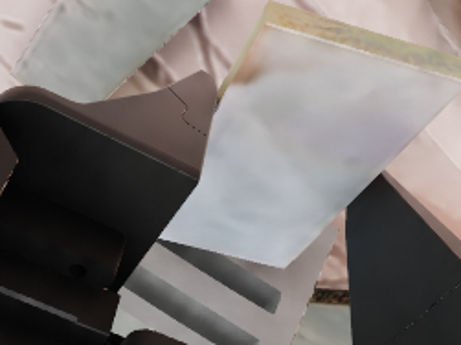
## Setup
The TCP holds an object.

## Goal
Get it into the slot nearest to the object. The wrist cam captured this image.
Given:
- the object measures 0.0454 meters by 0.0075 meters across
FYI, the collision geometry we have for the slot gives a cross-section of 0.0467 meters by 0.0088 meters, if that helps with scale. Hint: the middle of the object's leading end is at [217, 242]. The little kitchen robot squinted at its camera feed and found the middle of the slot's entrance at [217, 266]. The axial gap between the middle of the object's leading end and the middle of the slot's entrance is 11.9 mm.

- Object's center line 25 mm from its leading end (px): [244, 207]
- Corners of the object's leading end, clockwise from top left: [147, 214], [285, 248], [284, 269], [143, 236]
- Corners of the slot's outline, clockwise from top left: [162, 217], [283, 293], [273, 316], [148, 238]
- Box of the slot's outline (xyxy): [148, 217, 283, 316]
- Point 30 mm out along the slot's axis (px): [250, 225]
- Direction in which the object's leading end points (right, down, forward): [-0.35, 0.54, 0.77]
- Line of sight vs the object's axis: 29 degrees
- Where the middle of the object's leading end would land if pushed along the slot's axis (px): [205, 258]
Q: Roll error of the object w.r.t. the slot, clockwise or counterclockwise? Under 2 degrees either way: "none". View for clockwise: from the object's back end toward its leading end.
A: Counterclockwise
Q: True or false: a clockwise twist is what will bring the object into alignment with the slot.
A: True
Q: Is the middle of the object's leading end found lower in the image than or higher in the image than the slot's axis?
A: Higher
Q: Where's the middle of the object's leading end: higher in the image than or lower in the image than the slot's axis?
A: Higher
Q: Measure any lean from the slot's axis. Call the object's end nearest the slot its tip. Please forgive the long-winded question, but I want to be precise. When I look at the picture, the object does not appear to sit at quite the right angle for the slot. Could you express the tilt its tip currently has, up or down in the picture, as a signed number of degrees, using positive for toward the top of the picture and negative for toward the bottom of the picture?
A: +2°
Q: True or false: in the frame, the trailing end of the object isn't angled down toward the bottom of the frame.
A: False
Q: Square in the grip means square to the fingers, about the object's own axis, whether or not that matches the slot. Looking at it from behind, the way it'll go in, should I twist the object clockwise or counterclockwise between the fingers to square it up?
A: clockwise
